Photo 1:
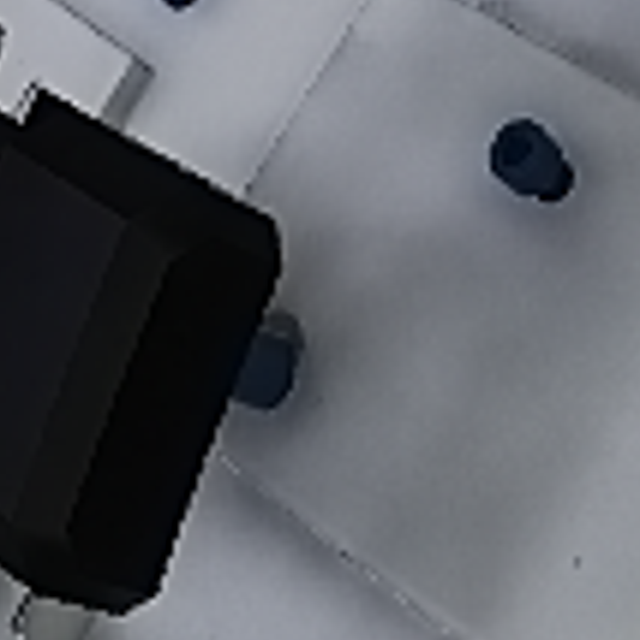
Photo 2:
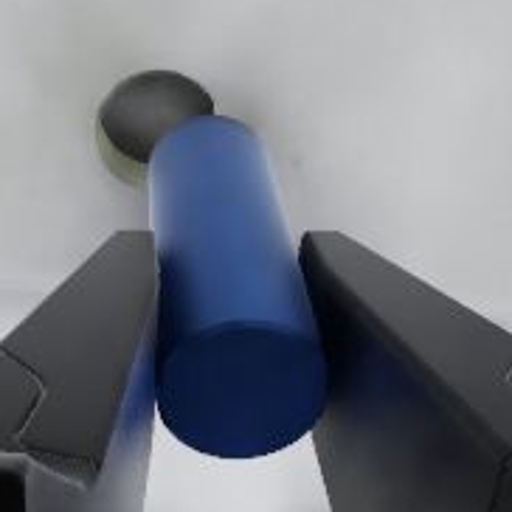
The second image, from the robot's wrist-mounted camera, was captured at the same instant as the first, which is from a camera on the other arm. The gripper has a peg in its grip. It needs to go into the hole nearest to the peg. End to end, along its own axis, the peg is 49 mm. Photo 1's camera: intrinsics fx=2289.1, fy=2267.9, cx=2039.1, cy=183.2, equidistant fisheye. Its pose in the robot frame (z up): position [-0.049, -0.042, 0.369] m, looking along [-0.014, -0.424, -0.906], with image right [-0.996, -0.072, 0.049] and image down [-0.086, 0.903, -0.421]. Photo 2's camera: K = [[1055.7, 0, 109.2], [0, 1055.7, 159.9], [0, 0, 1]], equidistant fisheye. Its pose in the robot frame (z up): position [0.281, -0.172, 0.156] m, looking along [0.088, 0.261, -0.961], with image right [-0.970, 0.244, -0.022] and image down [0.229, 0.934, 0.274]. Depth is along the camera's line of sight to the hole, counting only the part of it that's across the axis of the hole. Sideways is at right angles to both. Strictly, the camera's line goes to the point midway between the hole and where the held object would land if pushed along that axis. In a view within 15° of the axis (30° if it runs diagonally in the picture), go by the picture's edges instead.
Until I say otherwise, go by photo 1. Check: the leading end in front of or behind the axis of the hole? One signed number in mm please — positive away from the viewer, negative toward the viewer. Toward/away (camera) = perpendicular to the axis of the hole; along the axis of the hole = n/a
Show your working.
Photo 1: leading end at (268, 371), hole at (270, 350)
Photo 2: leading end at (209, 169), hole at (158, 132)
Let g be the gap along the axis, d the offset away from photo 1's camera, and s the offset downward in photo 1
s ≈ 3.8 mm
In photo 1 it looks -1.7 mm out along the axis: 0.71 g + 0.71 d = -1.7
In photo 2 it looks 6.1 mm across the axis (right is positive): -0.99 d - 0.12 s = 6.1
Solving: g = 4.2 mm, d = -6.6 mm
Final answer: -6.6
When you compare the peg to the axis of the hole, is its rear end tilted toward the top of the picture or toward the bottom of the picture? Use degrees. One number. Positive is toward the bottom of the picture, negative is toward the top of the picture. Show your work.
Leading end at (268, 371)
10 mm back along its center line: (236, 359)
If it were straight, that would be at (239, 352)
The difference has a component of 7.3 px toward the bottom of the picture
At about 5.11 px/mm, that's 7.3 / 5.11 = 1.4 mm
Its rear end leans asin(1.4 / 10) = 8° that way, so its leading end points toward the top of the picture
Final answer: +8
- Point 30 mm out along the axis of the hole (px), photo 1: (182, 291)
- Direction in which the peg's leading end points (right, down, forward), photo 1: [-0.01, 0.29, 0.96]
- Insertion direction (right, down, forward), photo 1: [-0.05, 0.42, 0.91]
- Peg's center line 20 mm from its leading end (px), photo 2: (220, 243)
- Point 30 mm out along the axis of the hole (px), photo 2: (165, 202)
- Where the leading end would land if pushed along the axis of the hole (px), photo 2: (206, 161)
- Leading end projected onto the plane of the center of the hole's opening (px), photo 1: (281, 379)
